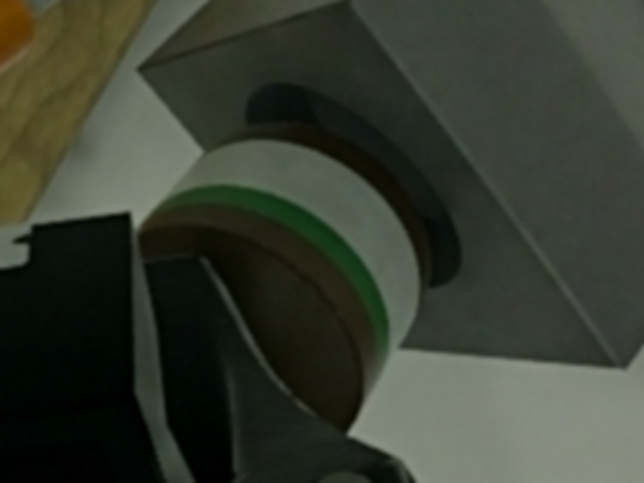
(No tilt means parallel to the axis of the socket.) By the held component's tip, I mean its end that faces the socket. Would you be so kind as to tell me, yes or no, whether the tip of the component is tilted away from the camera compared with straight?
Yes
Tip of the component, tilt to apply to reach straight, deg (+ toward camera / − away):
28°
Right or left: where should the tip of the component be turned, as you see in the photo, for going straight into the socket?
right
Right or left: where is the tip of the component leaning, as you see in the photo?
left
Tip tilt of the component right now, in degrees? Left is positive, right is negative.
+5°
